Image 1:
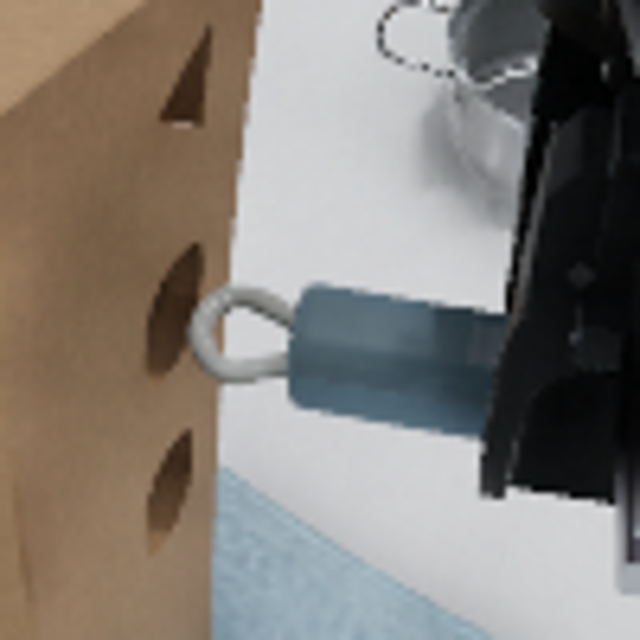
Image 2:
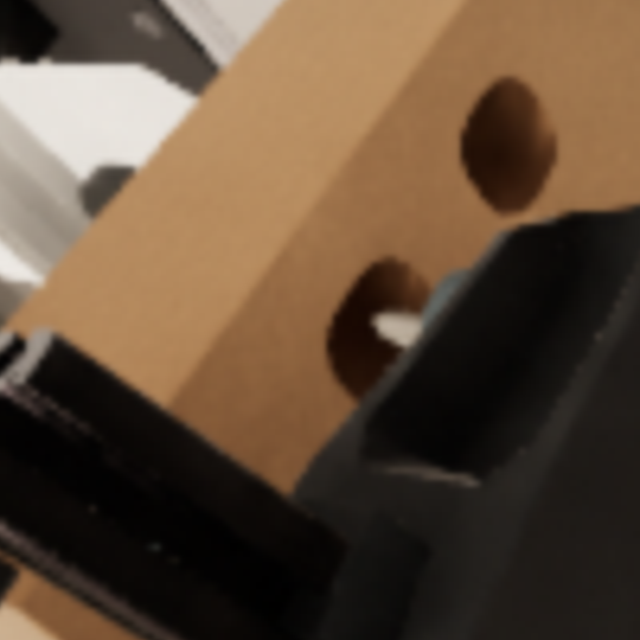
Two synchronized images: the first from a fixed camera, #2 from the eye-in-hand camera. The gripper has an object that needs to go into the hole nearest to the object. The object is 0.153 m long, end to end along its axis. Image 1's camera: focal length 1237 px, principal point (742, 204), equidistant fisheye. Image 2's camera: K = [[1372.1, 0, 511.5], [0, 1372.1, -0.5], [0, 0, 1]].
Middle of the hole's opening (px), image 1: (174, 316)
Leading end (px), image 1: (189, 323)
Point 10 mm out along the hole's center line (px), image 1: (252, 343)
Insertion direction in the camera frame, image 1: [-0.95, -0.29, -0.10]
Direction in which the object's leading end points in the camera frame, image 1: [-0.96, -0.18, -0.21]
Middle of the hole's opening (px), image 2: (388, 335)
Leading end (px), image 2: (401, 336)
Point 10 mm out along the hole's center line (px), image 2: (448, 341)
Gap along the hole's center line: 2.1 mm
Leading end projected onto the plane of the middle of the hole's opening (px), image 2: (389, 335)
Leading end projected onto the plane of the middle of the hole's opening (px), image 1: (173, 317)
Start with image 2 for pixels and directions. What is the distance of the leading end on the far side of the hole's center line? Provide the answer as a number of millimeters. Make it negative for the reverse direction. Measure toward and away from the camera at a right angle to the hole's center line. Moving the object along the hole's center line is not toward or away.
0.1
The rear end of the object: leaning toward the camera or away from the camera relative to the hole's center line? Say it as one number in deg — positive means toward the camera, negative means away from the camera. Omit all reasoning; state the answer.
8.7
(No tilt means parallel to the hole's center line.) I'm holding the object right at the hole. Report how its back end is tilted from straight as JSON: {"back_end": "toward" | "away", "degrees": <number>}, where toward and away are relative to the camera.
{"back_end": "toward", "degrees": 8.7}
